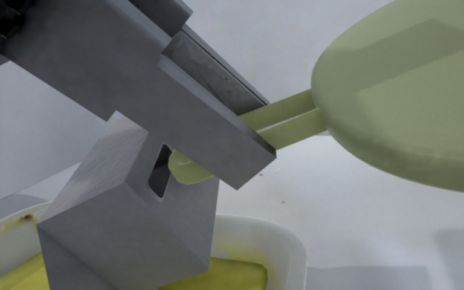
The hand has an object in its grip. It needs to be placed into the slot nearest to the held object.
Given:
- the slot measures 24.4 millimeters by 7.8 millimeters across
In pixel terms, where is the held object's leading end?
[172, 165]
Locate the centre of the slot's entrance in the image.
[163, 169]
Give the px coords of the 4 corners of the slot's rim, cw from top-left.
[164, 142], [176, 156], [161, 200], [146, 184]
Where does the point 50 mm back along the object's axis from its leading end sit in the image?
[309, 110]
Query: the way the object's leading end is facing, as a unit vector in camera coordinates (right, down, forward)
[-0.90, 0.35, 0.27]
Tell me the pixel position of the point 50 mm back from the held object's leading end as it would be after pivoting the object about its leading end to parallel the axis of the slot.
[305, 102]
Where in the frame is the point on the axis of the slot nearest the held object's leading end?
[171, 164]
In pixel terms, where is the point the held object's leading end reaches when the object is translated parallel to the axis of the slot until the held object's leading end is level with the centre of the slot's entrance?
[163, 169]
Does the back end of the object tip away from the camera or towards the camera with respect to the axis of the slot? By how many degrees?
Away, 2 degrees
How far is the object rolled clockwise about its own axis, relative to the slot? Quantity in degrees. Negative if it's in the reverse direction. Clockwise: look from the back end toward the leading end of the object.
1
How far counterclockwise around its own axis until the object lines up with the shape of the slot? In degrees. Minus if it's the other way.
1
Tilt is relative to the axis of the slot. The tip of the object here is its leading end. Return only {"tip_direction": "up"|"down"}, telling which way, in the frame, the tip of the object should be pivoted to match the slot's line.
{"tip_direction": "down"}
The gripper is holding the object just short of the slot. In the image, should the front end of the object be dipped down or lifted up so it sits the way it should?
down
